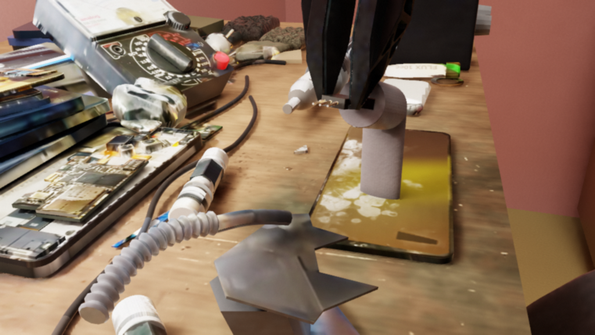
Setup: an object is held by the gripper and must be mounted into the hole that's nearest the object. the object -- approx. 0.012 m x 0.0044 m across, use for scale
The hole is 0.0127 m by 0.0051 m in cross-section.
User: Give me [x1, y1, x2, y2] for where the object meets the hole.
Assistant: [290, 40, 390, 140]
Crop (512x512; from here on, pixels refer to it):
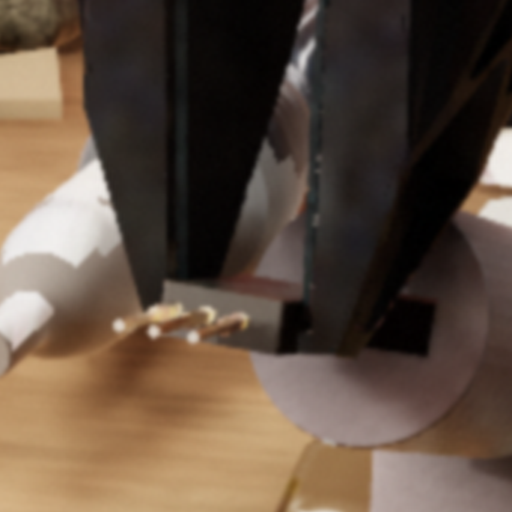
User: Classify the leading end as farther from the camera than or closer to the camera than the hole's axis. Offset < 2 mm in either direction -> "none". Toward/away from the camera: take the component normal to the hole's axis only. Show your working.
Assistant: Leading end at (305,310), hole at (364,317)
Gap along the axis ≈ 5.1 mm
Pushed straight in, it lands at (326,314)
Its miss has a component of 37.7 px farther from the camera
Scale that way ≈ 10.62 px/mm
Offset = 37.7 / 10.62 = 3.5 mm
=> farther
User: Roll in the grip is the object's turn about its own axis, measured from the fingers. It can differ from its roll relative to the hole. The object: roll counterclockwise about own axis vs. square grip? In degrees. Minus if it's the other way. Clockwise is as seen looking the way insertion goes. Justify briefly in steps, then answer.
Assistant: Across its leading end, its midline runs from (301,335) to (309,285)
Square in the fingers, that would run from (302,335) to (309,285)
So it's rolled about 1° clockwise
=> -1
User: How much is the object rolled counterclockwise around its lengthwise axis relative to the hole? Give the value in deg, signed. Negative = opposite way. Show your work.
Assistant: Across its leading end, its midline runs from (301,335) to (309,285)
Matched to the hole, that would run from (302,335) to (308,285)
So it's rolled about 2° clockwise
=> -2
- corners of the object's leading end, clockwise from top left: (248,274), (372,296), (364,347), (240,324)
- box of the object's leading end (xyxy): [240, 274, 372, 347]
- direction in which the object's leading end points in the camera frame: [0.46, -0.15, 0.88]
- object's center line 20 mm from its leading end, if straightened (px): (214,292)
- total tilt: 7 degrees
